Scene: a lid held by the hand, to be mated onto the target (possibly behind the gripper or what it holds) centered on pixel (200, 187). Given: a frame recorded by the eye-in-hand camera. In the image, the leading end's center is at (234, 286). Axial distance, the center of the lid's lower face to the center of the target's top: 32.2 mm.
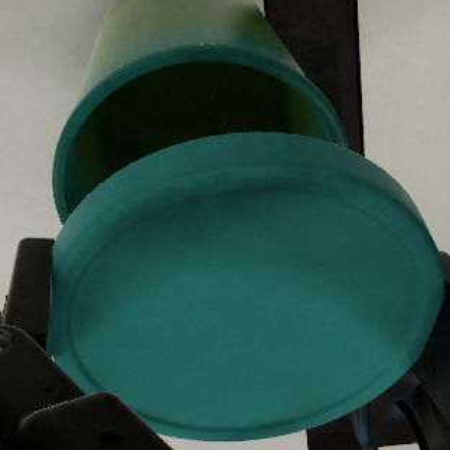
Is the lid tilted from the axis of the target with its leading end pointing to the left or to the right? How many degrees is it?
1.1° left

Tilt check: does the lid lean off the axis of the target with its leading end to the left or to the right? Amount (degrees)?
1.1° left

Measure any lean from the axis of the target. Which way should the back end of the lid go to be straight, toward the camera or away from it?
Toward the camera, by 6.4°.
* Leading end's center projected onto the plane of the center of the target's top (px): (219, 194)
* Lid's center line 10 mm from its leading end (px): (242, 326)
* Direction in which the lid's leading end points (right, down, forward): [0.00, -0.60, 0.80]

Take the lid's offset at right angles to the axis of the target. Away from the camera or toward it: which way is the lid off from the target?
away
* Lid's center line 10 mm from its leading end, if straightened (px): (240, 321)

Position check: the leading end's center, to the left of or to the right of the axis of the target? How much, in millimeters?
3.9 mm right

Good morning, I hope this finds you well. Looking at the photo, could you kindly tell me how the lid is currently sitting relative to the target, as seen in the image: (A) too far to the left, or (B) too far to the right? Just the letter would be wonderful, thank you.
B
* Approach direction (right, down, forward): [0.04, -0.51, 0.86]
